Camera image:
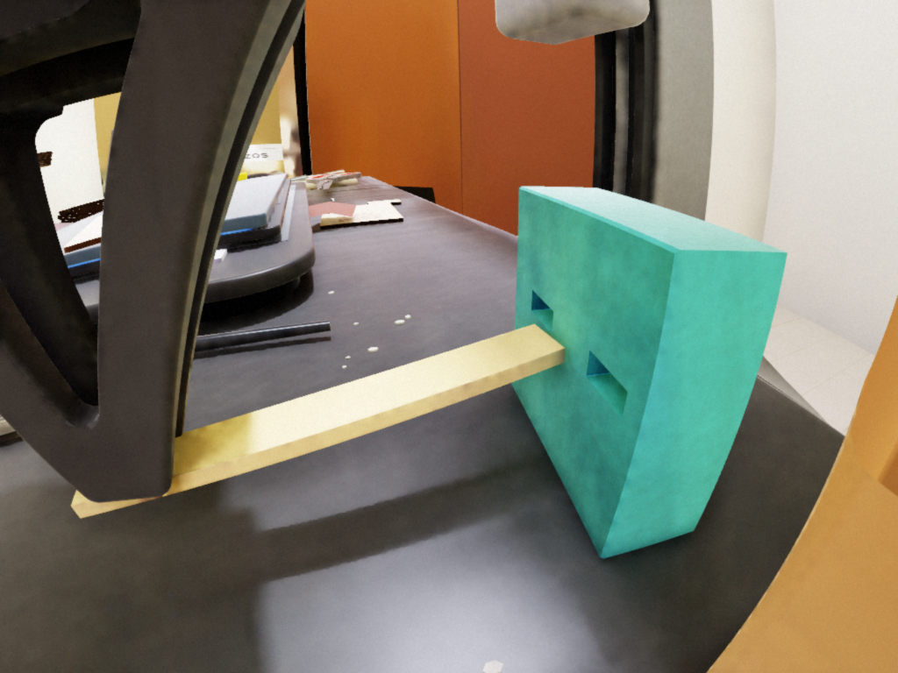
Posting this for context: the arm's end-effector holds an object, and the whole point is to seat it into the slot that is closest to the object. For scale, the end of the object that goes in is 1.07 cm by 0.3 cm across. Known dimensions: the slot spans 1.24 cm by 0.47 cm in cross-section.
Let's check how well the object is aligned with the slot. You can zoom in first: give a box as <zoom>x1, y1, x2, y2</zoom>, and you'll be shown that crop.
<zoom>330, 170, 610, 450</zoom>
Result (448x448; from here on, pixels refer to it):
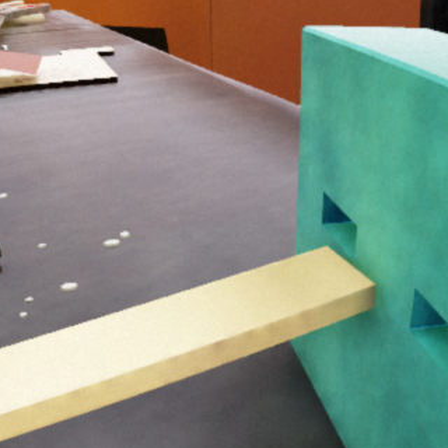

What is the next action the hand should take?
Swing the object's back end 11.3° toward the top of the picture and 11.9° to the far side, pivoting on its leading end. Roll it 2.0° counterclockwise, as seen from its back end. Shift the object 0.60 cm toward the top of the picture and 0.61 cm to the far side. Then slide it straight in.

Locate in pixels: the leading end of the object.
[352, 274]

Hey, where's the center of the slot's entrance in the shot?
[338, 225]

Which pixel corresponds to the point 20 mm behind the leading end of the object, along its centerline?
[197, 327]

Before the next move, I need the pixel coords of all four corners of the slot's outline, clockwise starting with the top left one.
[323, 191], [357, 226], [354, 263], [321, 224]

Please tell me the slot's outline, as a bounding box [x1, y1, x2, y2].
[321, 191, 357, 263]

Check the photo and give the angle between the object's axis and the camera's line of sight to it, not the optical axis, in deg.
58.9°

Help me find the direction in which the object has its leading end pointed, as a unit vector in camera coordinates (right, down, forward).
[0.91, -0.27, 0.32]

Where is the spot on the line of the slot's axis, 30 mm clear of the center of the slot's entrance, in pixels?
[95, 243]

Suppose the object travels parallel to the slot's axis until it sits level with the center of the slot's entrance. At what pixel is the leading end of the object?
[359, 273]

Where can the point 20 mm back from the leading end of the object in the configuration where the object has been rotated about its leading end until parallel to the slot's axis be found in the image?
[181, 289]
